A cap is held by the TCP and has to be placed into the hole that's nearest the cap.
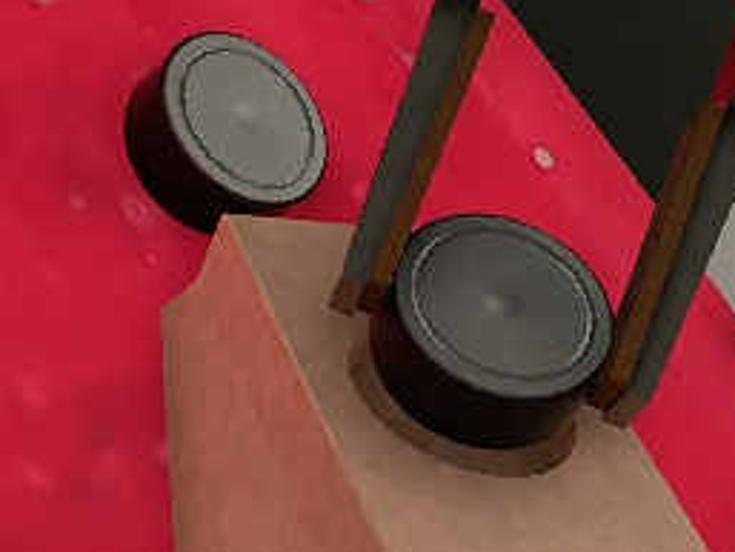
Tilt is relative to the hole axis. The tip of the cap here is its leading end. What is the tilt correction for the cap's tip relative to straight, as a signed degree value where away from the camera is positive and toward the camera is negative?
-17°
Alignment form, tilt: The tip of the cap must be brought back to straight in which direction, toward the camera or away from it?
The tip must be brought back 17° toward the camera.
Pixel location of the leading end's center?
(475,358)
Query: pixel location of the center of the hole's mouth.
(462,393)
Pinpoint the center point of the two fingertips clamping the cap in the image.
(487,348)
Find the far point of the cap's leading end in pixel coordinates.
(511,283)
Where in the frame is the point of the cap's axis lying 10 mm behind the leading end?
(495,318)
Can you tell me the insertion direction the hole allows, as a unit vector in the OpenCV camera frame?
[-0.32, 0.81, 0.50]
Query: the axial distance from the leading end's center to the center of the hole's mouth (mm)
6.4 mm
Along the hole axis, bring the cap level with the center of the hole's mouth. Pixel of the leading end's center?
(460,391)
